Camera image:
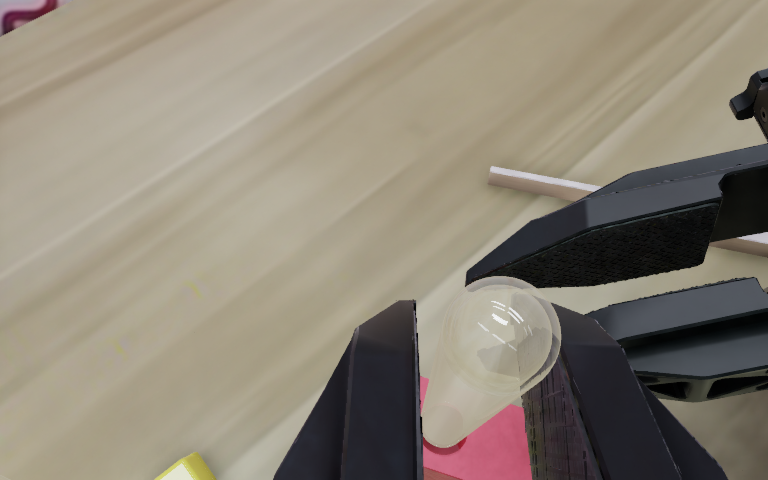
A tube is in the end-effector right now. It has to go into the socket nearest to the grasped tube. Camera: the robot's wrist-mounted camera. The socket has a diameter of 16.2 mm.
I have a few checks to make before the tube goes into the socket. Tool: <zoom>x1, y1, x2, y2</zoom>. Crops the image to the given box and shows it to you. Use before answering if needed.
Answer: <zoom>350, 260, 570, 480</zoom>
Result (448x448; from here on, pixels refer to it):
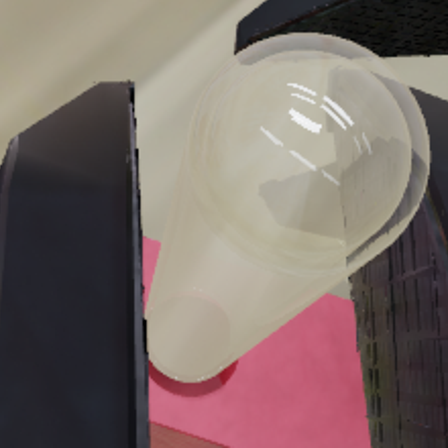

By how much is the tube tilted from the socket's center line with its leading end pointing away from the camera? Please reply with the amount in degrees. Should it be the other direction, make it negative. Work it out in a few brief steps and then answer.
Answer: If it were straight, the tube would be seen about 18° from end-on
It's seen about 5° from end-on
Its back end leans 18 - 5 = 13° nearer to the camera, so its leading end points further from the camera
Answer: 13
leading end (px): (189, 332)
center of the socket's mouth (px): (189, 345)
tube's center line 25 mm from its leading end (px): (197, 320)
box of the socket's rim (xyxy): [138, 295, 239, 397]
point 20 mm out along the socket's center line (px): (198, 304)
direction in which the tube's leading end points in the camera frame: [0.04, 0.33, 0.94]
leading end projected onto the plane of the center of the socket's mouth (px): (187, 341)
